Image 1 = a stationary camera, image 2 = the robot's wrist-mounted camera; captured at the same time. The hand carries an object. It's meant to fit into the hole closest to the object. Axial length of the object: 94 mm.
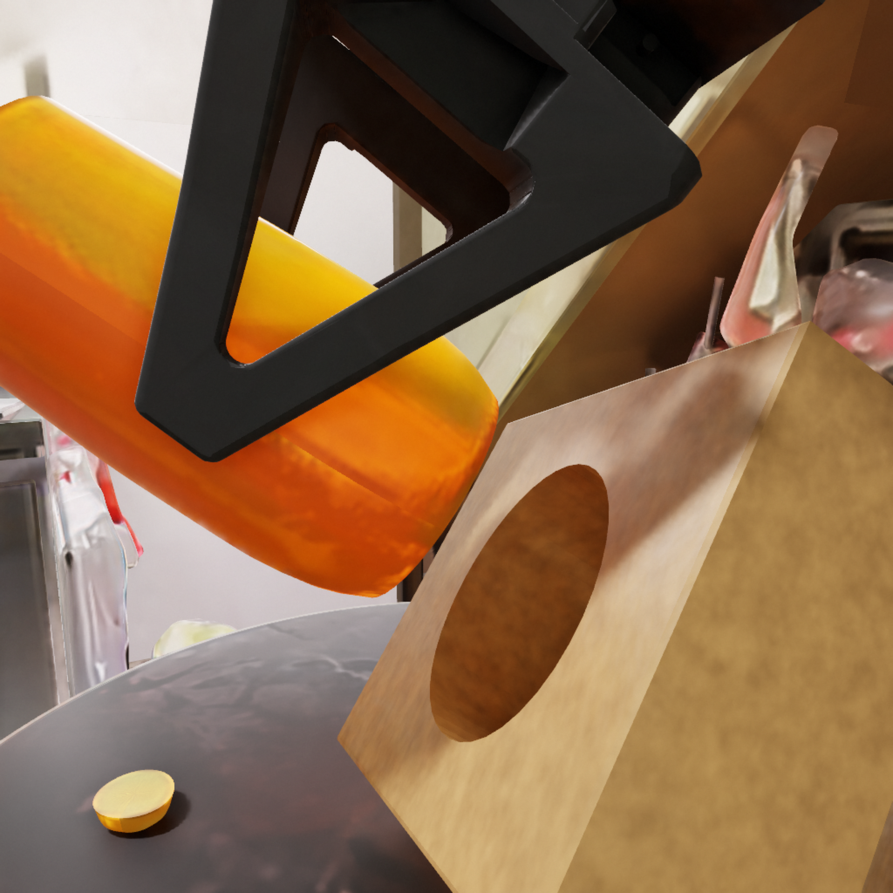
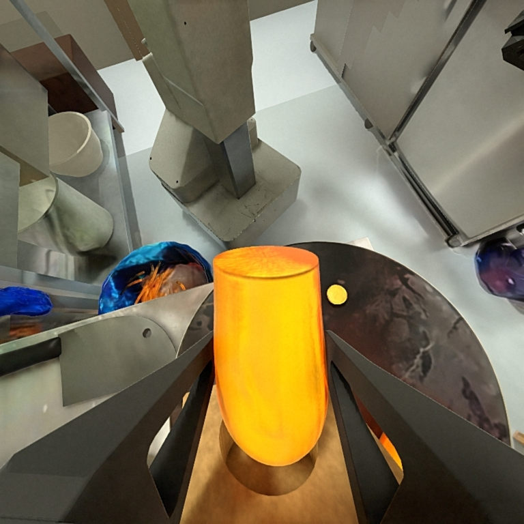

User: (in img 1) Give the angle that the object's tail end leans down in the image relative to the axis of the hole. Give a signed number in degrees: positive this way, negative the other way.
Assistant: -1
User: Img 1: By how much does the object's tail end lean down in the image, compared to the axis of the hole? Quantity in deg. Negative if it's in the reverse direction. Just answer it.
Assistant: -1
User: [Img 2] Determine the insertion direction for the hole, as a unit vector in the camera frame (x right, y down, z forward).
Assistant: [0.05, 0.96, 0.29]
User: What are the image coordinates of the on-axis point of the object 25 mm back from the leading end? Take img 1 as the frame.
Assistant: (323, 422)
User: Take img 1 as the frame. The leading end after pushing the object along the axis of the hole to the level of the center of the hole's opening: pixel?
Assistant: (531, 553)
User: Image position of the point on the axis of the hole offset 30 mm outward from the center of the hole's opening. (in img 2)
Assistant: (265, 396)
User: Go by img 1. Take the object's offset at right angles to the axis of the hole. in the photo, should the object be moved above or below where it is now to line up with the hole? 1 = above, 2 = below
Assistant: 2
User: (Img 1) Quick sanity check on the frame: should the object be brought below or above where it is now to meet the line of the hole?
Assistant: Below
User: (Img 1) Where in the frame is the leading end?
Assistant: (431, 491)
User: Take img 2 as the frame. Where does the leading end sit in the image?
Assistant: (272, 415)
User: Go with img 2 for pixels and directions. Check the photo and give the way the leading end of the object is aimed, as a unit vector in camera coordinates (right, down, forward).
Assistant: [0.05, 0.95, 0.30]
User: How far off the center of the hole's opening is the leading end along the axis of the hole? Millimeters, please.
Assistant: 24.8 mm
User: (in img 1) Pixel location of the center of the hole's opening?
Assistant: (515, 592)
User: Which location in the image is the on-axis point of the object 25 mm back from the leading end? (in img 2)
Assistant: (270, 382)
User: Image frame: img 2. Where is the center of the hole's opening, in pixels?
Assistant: (266, 431)
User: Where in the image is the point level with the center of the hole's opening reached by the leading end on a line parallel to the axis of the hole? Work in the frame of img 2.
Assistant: (273, 446)
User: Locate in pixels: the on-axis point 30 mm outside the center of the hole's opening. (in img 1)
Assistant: (389, 515)
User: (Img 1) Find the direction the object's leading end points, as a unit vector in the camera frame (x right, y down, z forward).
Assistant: [0.81, 0.54, 0.23]
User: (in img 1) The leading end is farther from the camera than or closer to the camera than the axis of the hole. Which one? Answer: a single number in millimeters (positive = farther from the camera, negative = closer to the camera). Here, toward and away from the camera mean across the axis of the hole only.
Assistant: 2.8
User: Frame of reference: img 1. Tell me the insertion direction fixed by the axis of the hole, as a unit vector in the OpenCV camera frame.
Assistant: [0.82, 0.53, 0.22]
